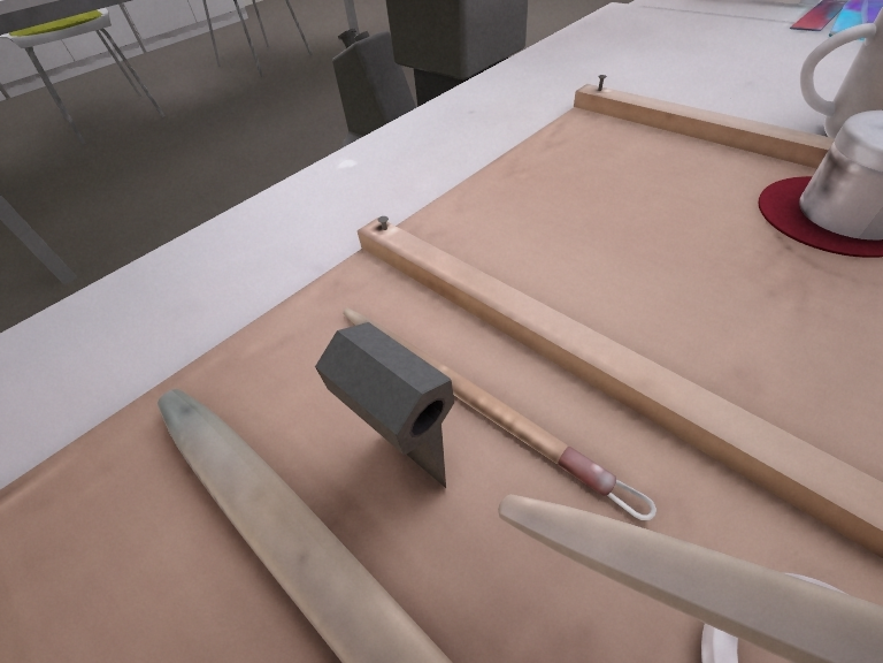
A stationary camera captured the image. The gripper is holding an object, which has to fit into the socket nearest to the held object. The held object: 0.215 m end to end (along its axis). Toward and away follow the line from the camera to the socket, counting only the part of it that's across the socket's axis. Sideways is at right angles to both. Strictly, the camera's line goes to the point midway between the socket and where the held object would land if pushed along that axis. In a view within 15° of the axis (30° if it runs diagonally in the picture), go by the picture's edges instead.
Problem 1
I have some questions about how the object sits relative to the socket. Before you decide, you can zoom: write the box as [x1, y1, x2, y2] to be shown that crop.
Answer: [270, 253, 680, 663]
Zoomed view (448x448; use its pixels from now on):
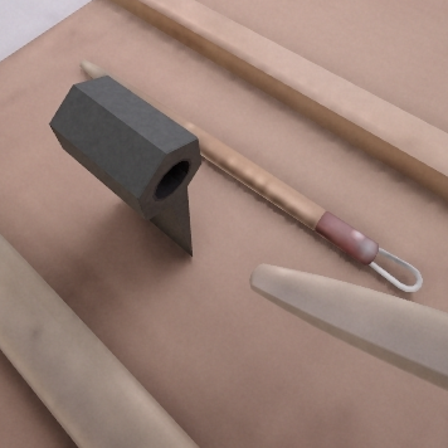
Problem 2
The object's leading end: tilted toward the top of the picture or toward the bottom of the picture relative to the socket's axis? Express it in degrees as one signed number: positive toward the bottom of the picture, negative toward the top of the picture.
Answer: 17
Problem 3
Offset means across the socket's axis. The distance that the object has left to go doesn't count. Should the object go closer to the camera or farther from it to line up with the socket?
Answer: Farther
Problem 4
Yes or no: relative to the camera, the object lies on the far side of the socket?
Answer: No
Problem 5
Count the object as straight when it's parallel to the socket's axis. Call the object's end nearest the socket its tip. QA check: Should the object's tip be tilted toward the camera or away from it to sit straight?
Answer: The tip should be tilted 18° toward the camera.
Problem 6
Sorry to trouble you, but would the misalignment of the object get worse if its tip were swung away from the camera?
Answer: Yes
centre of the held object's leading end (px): (254, 275)
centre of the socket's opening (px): (172, 179)
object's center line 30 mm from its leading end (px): (374, 321)
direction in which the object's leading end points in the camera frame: [-0.77, -0.08, 0.64]
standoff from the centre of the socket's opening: 35 mm
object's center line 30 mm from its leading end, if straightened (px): (362, 363)
